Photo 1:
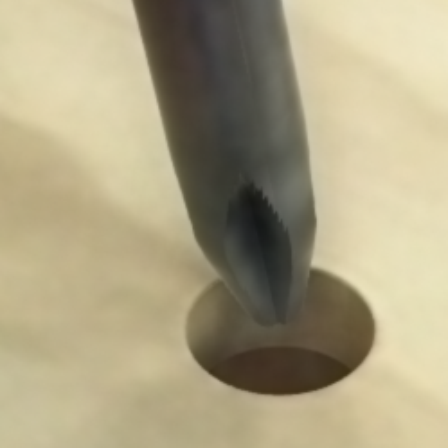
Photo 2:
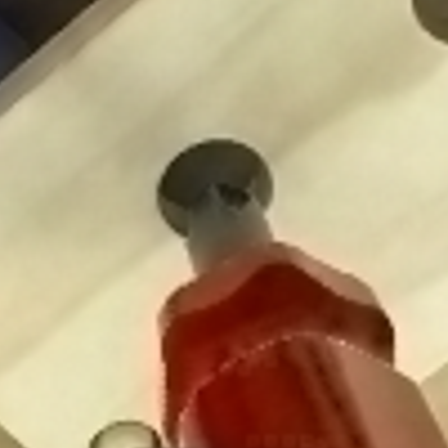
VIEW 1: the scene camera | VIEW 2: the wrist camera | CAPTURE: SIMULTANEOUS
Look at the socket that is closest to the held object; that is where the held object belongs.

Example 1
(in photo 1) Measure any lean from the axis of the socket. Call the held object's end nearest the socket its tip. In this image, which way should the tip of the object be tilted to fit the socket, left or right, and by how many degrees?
Left, 8 degrees
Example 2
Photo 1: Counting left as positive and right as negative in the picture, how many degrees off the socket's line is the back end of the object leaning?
8°
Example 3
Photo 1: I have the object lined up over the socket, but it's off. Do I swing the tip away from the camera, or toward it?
Toward the camera.
